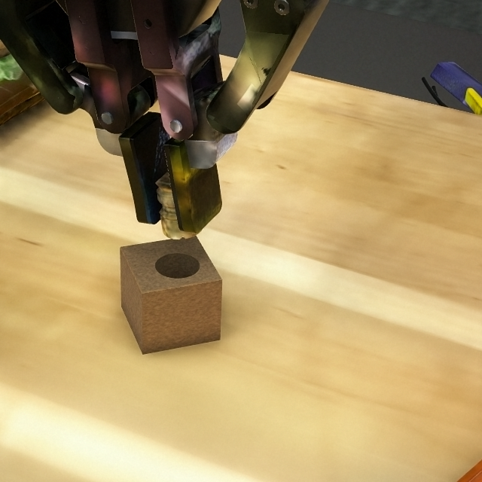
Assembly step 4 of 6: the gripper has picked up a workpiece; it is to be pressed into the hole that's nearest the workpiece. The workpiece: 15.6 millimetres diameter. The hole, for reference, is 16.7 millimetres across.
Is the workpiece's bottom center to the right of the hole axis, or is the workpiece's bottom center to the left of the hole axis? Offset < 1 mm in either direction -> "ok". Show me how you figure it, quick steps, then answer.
Bottom at [183, 231], hole at [177, 265]
Gap along the axis ≈ 12.4 mm
Pushed straight in, it lands at [183, 258]
Its miss has a component of 5.8 px to the right
Scale that way ≈ 2.66 px/mm
Offset = 5.8 / 2.66 = 2.2 mm
Final answer: Right
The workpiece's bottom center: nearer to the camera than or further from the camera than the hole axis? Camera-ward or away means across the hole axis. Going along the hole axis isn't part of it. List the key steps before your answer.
Bottom at [183, 231], hole at [177, 265]
Gap along the axis ≈ 12.4 mm
Pushed straight in, it lands at [183, 258]
Its miss has a component of 6.8 px further from the camera
Scale that way ≈ 1.48 px/mm
Offset = 6.8 / 1.48 = 4.6 mm
Final answer: Further
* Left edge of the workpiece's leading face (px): [163, 233]
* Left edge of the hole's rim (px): [154, 265]
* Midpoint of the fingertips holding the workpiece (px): [180, 216]
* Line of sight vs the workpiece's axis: 61°
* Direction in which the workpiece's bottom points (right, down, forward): [0.12, 0.86, 0.50]
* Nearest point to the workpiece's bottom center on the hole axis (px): [177, 237]
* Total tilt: 9°
